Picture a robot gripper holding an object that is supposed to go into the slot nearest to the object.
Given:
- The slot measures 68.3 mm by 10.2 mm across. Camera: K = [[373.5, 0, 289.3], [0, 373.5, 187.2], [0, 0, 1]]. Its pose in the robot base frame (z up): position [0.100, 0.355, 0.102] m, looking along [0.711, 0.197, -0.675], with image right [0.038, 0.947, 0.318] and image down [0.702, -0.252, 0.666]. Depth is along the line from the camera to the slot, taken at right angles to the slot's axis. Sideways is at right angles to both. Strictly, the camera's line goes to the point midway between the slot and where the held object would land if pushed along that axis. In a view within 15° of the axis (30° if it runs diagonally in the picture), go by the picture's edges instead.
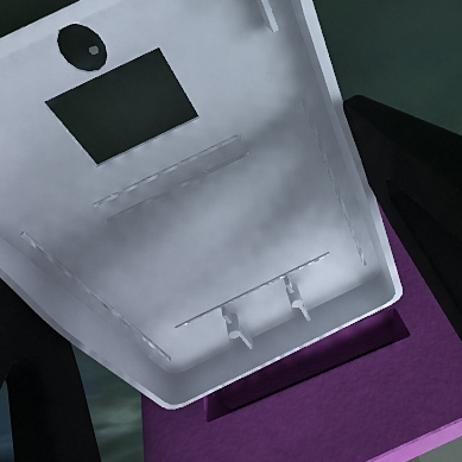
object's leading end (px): [283, 340]
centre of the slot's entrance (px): [306, 361]
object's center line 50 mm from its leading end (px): [190, 211]
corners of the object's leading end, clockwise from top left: [172, 378], [385, 274], [402, 300], [173, 412]
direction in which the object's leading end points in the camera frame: [0.35, 0.73, 0.59]
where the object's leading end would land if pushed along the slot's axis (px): [298, 368]
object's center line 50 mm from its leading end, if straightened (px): [229, 235]
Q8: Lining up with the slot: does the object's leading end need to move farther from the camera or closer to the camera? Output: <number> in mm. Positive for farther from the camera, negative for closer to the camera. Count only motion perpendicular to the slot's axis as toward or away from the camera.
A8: 0
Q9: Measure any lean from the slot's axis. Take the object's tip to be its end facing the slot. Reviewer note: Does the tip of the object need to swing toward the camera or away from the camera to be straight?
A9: The tip needs to swing 12° away from the camera.
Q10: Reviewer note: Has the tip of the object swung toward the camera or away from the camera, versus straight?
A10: The tip has swung 12° toward the camera.
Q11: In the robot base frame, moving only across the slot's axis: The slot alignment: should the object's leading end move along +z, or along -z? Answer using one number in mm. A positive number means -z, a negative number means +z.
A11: 1
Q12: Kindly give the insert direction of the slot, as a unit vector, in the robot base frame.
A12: [0.99, 0.14, 0.00]
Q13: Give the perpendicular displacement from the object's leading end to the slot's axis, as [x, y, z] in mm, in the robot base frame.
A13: [-0.4, 3.0, -0.9]
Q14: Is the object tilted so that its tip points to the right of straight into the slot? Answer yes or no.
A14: yes
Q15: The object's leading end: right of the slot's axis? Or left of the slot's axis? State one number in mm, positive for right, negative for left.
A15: -3
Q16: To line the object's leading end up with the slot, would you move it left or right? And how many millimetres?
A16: right, 3 mm
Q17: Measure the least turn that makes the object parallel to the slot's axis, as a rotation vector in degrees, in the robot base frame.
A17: [-2, 11, -7]
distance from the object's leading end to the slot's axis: 3 mm
